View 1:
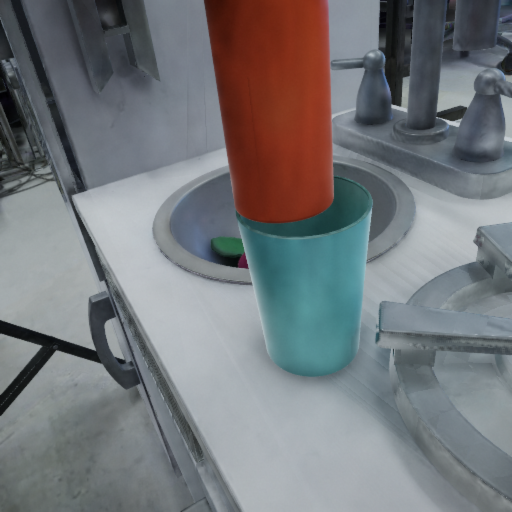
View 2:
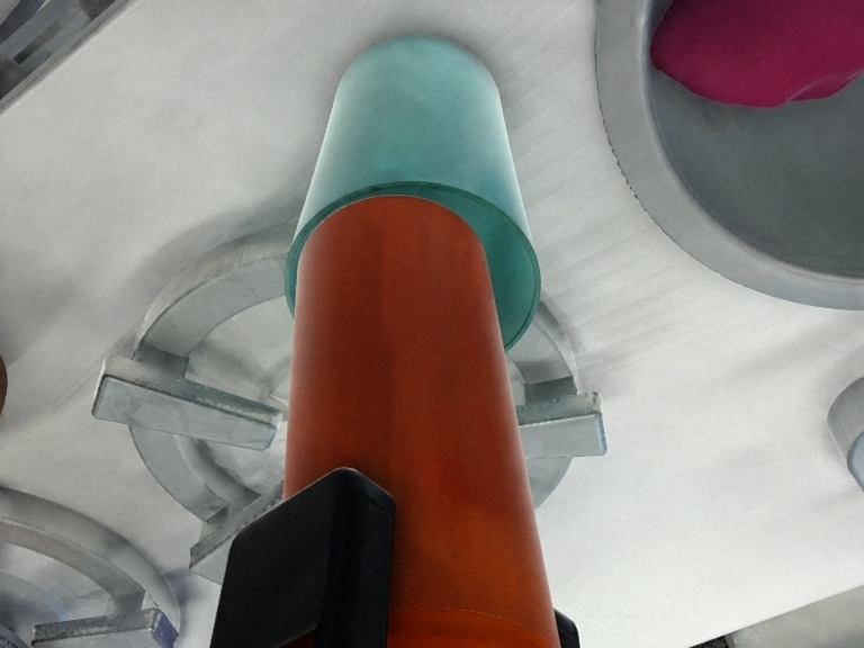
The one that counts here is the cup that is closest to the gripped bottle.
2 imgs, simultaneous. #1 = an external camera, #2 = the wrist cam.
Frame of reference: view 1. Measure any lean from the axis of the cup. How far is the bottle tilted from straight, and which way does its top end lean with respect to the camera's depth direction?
4 degrees, top end away from the camera
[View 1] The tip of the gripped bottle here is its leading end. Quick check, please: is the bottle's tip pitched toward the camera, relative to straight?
Yes
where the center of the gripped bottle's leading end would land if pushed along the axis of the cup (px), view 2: [393, 265]
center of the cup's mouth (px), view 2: [412, 291]
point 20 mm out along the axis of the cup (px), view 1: [298, 147]
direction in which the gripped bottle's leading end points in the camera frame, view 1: [0.11, 0.86, 0.49]
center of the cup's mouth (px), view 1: [302, 202]
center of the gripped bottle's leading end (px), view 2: [392, 271]
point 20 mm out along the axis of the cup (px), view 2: [410, 365]
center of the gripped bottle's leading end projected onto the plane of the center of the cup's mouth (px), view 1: [284, 207]
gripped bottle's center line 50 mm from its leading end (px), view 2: [405, 485]
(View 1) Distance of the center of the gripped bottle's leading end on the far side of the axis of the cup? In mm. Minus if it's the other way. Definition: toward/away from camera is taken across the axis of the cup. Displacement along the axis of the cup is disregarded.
-3
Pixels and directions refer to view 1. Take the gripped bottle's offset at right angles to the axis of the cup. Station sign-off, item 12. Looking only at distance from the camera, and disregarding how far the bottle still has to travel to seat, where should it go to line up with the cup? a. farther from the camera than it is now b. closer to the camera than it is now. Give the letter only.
a
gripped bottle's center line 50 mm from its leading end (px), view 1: [269, 44]
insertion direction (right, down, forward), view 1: [0.12, 0.82, 0.55]
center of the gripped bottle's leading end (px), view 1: [284, 203]
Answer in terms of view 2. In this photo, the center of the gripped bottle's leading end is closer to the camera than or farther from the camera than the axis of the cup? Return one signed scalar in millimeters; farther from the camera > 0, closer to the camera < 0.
-6
